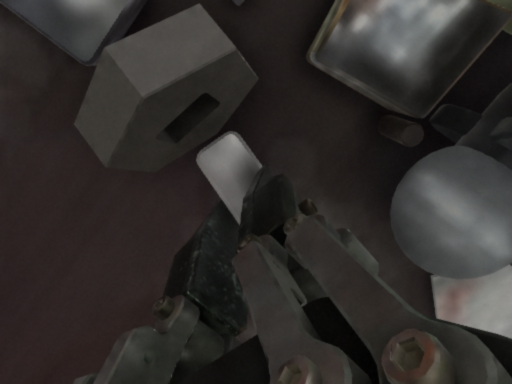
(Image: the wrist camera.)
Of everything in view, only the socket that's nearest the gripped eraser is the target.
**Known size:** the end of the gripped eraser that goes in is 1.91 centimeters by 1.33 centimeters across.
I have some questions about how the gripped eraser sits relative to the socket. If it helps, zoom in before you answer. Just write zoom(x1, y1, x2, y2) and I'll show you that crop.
zoom(130, 90, 270, 230)
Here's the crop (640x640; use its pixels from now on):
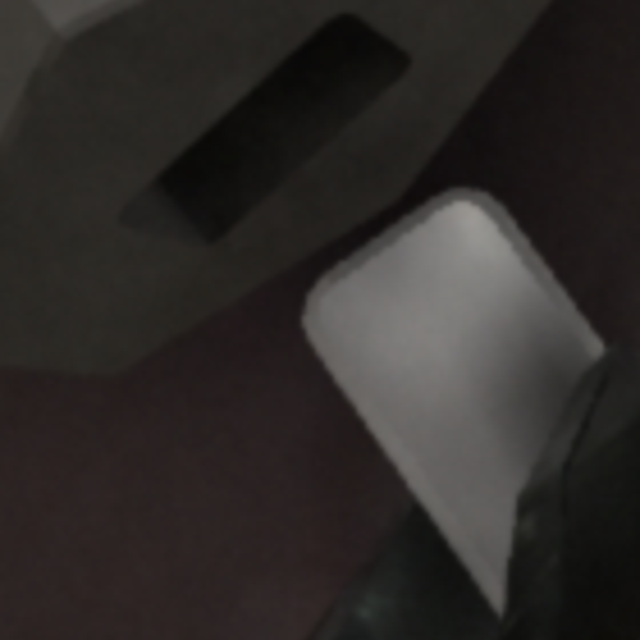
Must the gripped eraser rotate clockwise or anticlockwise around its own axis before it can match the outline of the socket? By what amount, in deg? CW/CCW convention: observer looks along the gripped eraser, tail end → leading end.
14° anticlockwise
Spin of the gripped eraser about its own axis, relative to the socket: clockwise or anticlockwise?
Clockwise
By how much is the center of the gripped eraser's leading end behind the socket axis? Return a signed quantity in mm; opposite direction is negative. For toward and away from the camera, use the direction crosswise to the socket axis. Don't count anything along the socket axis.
14.2
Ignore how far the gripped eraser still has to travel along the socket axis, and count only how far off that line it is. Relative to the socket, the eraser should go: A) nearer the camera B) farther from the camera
A
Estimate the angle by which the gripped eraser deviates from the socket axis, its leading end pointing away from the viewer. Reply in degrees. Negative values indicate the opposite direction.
-3
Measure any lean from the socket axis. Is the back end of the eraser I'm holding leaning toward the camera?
No.
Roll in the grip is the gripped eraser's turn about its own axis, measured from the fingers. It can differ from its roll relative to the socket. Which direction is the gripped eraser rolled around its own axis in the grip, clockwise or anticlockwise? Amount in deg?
21° clockwise
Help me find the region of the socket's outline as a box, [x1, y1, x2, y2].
[106, 5, 418, 251]
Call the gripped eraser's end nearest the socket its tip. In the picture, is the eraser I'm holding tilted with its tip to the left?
No
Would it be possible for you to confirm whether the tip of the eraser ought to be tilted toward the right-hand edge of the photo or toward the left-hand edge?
It ought to be tilted toward the left-hand edge.
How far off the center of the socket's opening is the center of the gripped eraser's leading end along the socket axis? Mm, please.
8.2 mm
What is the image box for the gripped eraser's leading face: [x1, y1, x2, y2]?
[291, 171, 471, 321]
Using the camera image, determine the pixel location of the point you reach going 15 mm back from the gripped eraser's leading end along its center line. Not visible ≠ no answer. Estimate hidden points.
[489, 393]
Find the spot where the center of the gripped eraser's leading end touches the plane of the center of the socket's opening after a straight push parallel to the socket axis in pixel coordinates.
[327, 175]
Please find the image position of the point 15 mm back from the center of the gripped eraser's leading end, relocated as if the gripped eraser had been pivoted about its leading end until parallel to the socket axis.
[494, 387]
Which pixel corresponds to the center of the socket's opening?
[270, 137]
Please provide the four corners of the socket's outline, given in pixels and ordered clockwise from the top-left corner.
[106, 221], [343, 5], [418, 61], [206, 251]
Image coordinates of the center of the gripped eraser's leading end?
[385, 249]
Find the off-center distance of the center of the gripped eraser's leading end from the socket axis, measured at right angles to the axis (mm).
14.3
